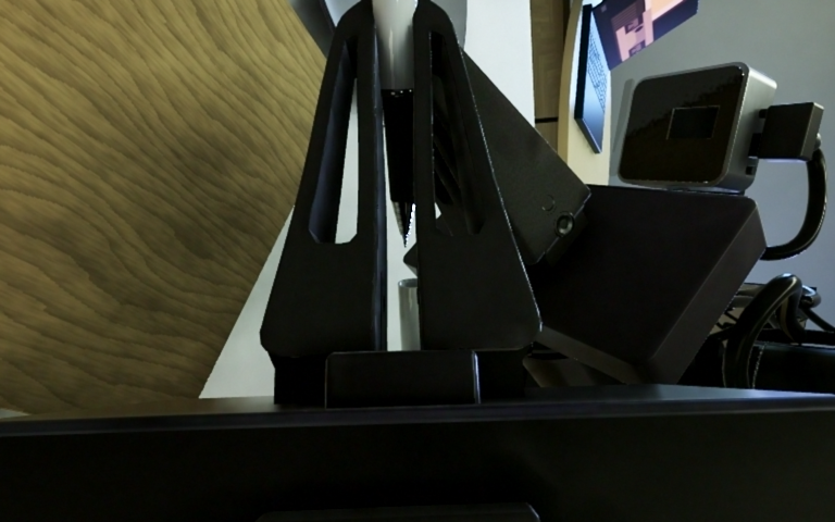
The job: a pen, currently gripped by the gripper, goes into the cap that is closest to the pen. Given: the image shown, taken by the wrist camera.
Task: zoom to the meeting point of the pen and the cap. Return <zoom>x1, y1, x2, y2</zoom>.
<zoom>330, 100, 580, 350</zoom>
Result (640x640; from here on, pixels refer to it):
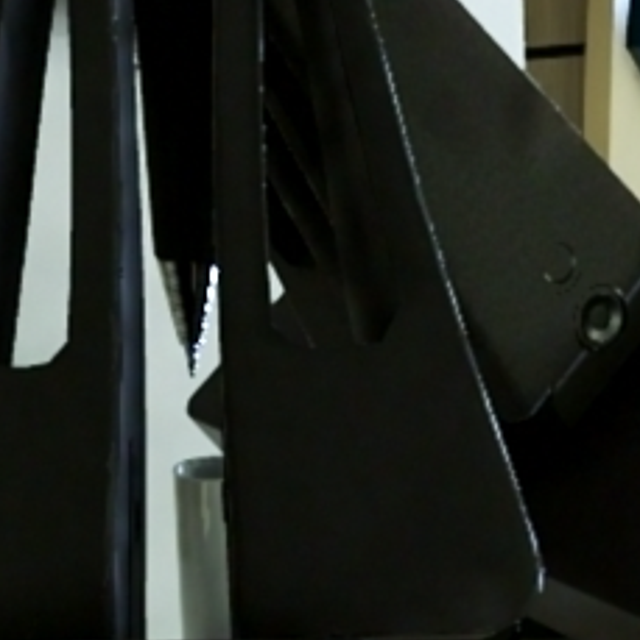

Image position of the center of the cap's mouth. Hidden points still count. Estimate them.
(214, 467)

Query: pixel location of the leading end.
(192, 378)

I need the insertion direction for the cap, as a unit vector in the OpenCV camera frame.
[0.04, 0.96, 0.27]

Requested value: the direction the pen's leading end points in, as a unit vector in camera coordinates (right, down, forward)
[0.03, 0.91, 0.42]

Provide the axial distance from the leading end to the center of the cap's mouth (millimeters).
12 mm

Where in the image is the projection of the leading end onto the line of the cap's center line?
(209, 358)

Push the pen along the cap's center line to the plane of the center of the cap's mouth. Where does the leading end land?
(197, 495)

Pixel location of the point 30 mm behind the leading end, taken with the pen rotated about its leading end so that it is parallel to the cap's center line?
(177, 58)

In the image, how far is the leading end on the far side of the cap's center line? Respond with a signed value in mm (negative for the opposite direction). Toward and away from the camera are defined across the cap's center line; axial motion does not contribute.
-8

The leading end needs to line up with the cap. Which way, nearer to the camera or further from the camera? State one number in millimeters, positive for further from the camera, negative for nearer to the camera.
+8

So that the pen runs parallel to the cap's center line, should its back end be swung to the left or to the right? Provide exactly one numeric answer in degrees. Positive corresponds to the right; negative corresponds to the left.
0

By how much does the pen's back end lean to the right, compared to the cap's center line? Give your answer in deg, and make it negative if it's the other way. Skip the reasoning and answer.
0

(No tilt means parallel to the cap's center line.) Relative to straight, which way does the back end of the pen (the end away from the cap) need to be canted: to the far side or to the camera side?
Far side

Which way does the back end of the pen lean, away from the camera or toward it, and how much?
Toward the camera, 9 degrees.

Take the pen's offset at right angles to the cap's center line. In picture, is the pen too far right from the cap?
No

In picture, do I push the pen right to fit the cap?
Yes
